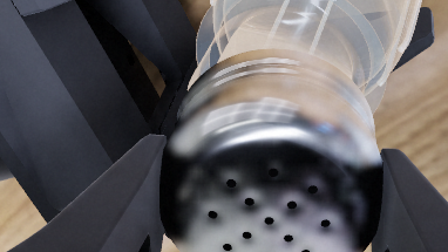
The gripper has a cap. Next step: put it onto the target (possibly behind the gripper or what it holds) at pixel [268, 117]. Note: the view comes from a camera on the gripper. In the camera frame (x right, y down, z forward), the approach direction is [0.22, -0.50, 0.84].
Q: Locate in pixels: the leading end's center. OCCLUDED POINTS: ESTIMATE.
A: (275, 137)
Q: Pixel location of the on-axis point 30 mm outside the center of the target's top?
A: (213, 248)
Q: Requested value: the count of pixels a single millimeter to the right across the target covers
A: 5.8
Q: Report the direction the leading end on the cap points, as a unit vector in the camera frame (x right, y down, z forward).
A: [0.01, -0.41, 0.91]
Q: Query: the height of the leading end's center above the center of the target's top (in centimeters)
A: 0.50 cm
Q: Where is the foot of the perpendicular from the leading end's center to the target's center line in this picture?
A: (260, 135)
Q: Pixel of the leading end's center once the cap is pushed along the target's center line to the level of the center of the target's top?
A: (282, 118)
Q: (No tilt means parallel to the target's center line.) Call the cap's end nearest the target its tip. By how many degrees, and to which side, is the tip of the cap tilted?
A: 10° to the left
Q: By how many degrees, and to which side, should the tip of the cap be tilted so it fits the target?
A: 10° to the right
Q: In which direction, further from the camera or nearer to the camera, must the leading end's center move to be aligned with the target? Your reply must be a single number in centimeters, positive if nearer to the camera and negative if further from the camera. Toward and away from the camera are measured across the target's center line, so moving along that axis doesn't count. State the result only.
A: -0.09
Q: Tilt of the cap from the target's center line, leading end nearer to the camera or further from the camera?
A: Further
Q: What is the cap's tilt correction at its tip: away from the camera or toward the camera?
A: The tip needs 10° toward the camera.
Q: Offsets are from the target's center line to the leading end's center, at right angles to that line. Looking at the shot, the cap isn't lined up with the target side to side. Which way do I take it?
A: Left
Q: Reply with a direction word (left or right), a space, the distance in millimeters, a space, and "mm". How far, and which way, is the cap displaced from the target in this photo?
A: right 2.3 mm
